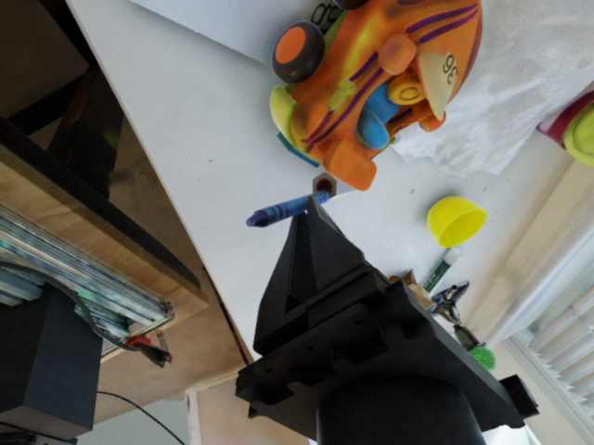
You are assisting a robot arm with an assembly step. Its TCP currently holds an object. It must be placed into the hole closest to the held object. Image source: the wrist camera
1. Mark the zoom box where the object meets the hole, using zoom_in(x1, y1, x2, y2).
zoom_in(280, 150, 380, 250)
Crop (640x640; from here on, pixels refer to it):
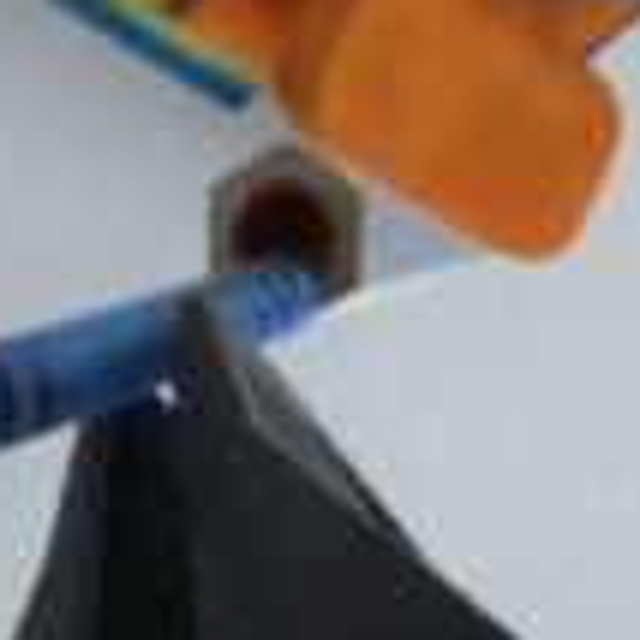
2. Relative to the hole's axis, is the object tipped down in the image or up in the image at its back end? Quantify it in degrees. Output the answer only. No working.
Down, 2 degrees
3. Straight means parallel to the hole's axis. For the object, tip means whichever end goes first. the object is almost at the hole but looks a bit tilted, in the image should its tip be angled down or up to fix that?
its tip should be angled down.
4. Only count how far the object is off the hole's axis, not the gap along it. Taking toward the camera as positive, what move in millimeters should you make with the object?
1 mm
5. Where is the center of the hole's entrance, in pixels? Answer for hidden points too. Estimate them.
(283, 236)
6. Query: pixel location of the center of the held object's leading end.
(278, 298)
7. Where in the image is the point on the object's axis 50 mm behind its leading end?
(55, 375)
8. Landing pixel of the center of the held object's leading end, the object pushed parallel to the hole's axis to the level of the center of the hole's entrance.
(286, 295)
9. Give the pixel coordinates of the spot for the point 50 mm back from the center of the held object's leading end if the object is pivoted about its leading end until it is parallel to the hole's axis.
(42, 361)
